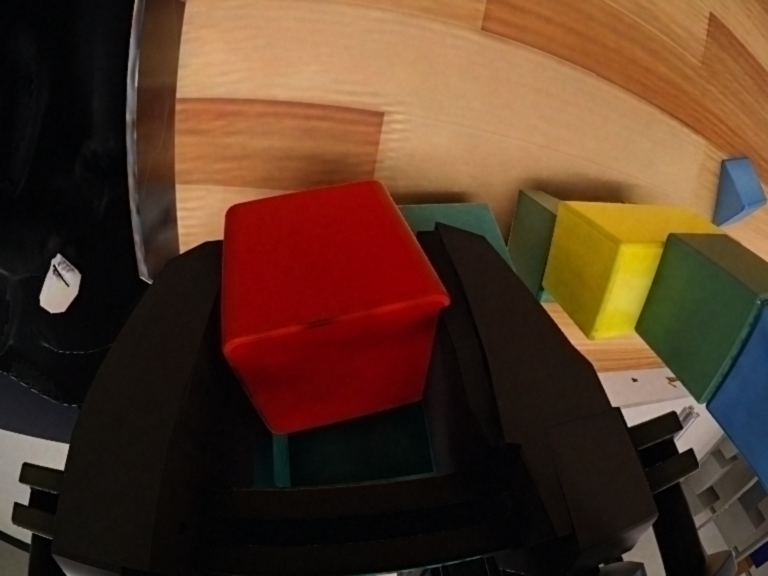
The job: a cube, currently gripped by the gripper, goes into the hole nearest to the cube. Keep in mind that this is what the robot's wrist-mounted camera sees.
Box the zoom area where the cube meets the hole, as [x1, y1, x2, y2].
[170, 166, 580, 576]
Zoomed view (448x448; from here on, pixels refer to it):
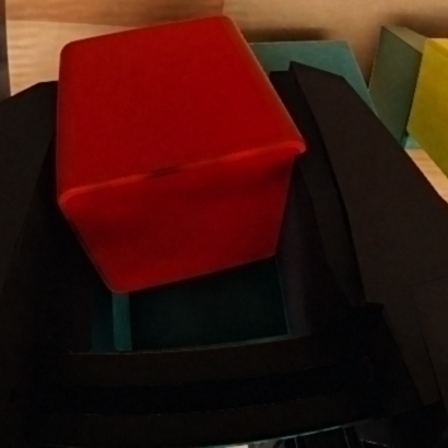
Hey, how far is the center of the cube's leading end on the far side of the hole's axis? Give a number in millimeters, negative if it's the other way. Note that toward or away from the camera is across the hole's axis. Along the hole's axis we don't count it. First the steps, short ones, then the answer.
Leading end at [179, 205], hole at [200, 252]
Gap along the axis ≈ 5.3 mm
Pushed straight in, it lands at [180, 215]
Its miss has a component of 39.5 px away from the camera
Scale that way ≈ 4.94 px/mm
Offset = 39.5 / 4.94 = 8.0 mm
Answer: 8.0
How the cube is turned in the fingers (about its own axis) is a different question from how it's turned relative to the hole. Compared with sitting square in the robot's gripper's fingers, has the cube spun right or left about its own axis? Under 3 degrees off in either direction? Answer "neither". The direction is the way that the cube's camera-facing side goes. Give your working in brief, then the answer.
Across its leading end, its midline runs from [103, 221] to [253, 187]
Square in the fingers, that would run from [103, 210] to [256, 198]
So it's rolled about 10° right
Answer: Right
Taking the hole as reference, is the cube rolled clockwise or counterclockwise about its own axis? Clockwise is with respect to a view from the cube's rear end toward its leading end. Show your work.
Across its leading end, its midline runs from [103, 221] to [253, 187]
Matched to the hole, that would run from [103, 211] to [256, 197]
So it's rolled about 9° counterclockwise
Answer: Counterclockwise
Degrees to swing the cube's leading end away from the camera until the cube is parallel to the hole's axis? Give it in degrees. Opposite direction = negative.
12
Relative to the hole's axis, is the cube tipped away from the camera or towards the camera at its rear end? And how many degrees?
Away, 12 degrees
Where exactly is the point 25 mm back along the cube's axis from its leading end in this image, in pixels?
[163, 102]
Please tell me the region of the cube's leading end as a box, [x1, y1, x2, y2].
[96, 132, 281, 296]
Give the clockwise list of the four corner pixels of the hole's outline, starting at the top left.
[111, 177], [274, 164], [306, 331], [114, 350]
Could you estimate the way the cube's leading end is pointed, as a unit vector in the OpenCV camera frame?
[-0.02, 0.70, 0.72]
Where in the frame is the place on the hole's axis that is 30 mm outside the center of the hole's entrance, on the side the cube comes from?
[195, 184]
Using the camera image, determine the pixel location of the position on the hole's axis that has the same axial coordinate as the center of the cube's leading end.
[200, 244]
